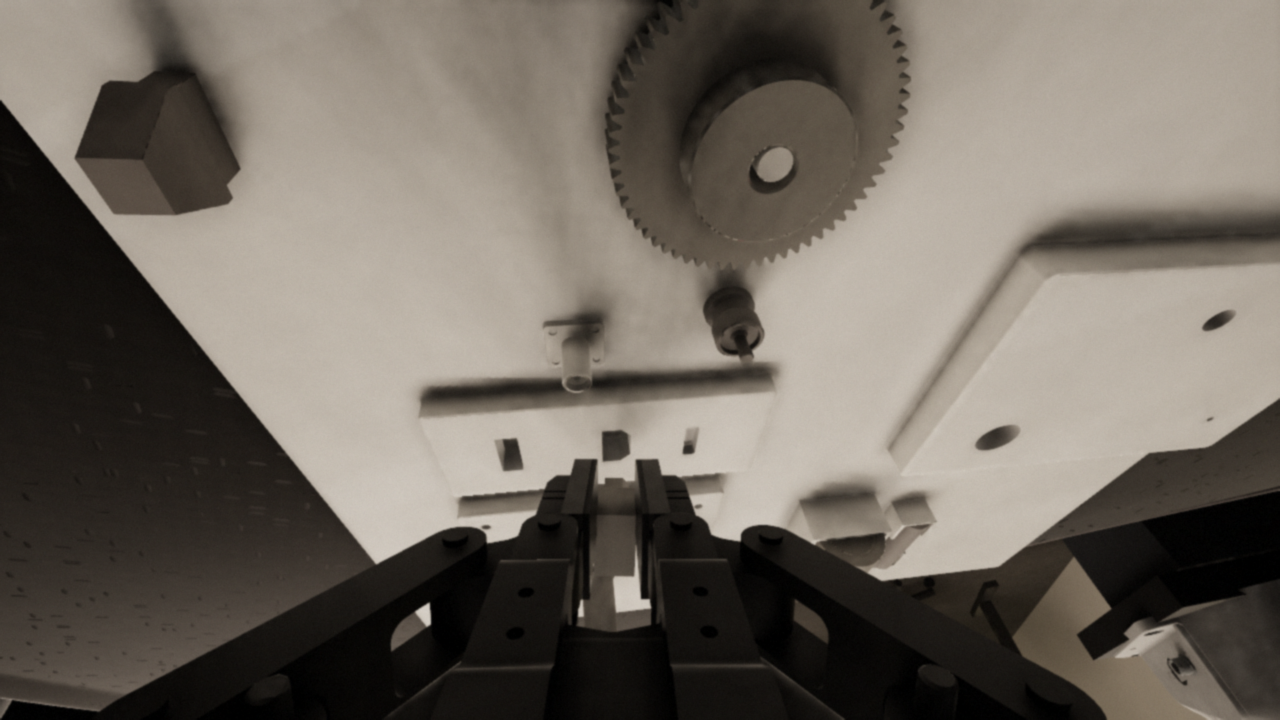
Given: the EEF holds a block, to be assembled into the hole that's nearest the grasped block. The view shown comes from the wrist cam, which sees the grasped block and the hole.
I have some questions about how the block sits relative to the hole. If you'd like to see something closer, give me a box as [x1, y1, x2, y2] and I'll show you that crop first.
[490, 370, 750, 630]
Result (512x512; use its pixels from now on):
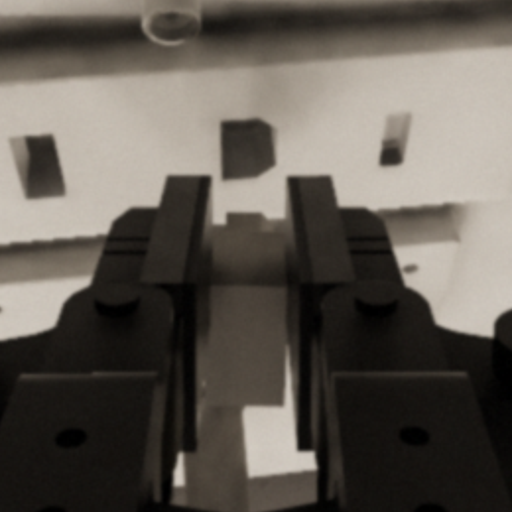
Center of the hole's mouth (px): (249,150)
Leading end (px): (248,255)
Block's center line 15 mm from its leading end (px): (247,305)
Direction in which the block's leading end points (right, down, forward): [-0.03, -0.28, 0.96]
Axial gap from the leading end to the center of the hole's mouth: 1.67 cm
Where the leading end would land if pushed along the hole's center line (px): (240,174)
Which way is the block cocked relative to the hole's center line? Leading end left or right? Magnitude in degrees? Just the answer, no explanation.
Right, 4°
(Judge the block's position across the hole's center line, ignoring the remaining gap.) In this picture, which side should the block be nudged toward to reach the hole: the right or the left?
It should be nudged toward the right.
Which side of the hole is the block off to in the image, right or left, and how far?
Left, 2.1 mm
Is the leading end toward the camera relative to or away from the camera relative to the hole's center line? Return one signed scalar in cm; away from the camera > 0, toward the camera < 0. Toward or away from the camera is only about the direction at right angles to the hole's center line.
0.73
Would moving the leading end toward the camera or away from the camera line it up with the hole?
Toward
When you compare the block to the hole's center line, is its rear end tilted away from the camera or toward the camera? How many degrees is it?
Toward, 30°
